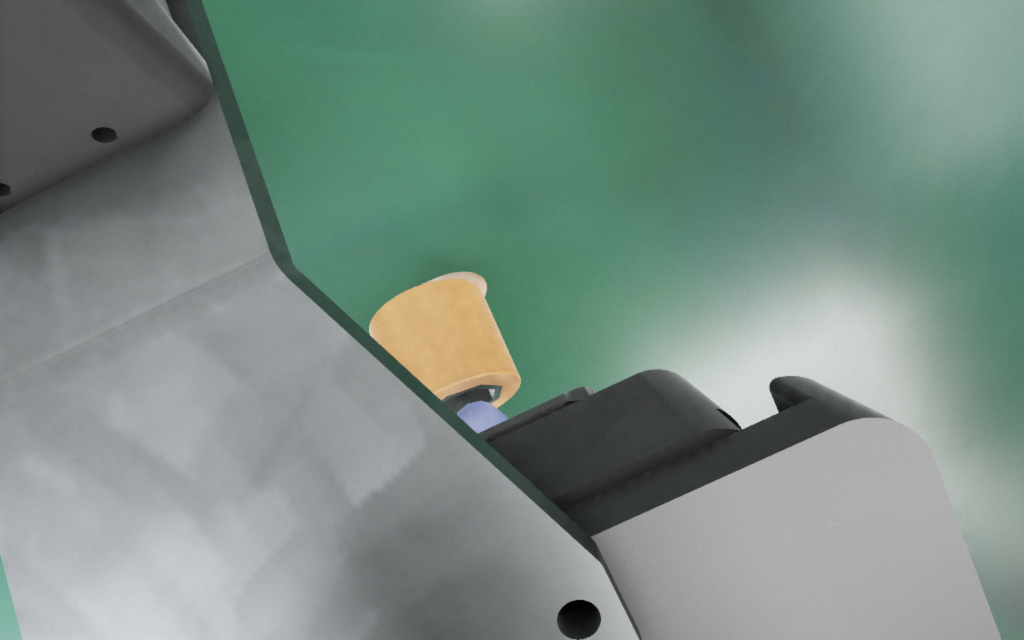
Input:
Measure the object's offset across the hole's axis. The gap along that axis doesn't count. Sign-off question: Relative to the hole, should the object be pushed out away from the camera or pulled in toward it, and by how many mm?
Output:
Out away from the camera, 1.7 mm

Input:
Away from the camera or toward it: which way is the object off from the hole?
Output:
toward

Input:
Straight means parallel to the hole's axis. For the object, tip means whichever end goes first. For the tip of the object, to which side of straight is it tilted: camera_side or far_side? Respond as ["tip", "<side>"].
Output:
["tip", "far_side"]

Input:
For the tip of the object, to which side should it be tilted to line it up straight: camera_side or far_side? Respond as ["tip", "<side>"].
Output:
["tip", "camera_side"]

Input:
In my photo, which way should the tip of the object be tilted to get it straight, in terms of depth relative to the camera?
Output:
Toward the camera

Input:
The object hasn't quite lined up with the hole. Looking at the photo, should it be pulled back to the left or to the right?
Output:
It should be pulled back to the left.

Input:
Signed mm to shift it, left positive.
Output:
2.2 mm

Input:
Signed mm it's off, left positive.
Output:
-2.2 mm

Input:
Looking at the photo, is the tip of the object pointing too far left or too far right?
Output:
It's pointing too far right.

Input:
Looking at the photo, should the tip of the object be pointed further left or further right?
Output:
It should be pointed further left.

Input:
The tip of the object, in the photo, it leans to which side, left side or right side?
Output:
right
